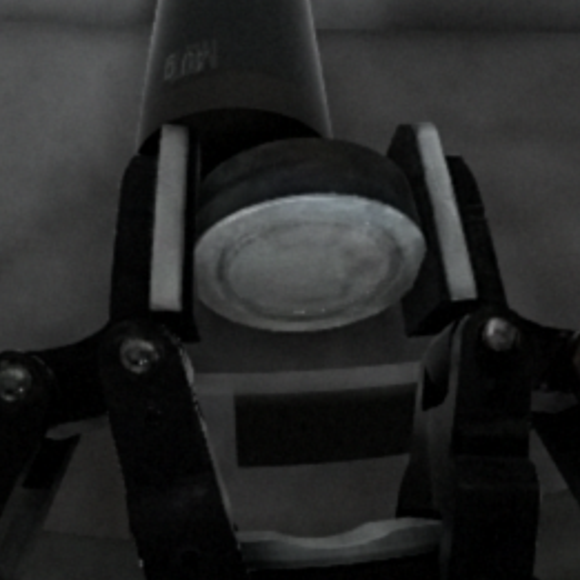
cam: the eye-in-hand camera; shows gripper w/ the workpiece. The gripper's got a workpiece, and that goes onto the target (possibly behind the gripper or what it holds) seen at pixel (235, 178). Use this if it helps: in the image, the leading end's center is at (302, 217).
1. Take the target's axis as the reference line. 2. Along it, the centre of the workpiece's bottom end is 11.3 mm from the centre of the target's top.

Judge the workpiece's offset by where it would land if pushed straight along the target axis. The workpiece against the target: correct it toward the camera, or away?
away
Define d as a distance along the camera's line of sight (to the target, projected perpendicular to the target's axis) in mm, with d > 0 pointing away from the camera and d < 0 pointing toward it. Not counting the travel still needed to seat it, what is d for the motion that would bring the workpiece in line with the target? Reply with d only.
2
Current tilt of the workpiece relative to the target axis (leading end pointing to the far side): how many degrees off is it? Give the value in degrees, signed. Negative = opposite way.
5.2
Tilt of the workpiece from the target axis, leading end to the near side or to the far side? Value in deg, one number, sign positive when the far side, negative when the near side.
5.2
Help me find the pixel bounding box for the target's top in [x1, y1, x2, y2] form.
[132, 107, 337, 233]
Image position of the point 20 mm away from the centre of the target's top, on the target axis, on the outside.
(237, 267)
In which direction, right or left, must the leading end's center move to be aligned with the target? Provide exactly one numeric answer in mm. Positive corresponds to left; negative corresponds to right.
12
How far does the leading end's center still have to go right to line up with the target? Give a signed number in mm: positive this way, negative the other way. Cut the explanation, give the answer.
-12
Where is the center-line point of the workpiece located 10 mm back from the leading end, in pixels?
(307, 261)
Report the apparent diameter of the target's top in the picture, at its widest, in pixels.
205
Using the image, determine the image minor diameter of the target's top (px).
126
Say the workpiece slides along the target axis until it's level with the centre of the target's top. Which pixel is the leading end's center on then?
(297, 169)
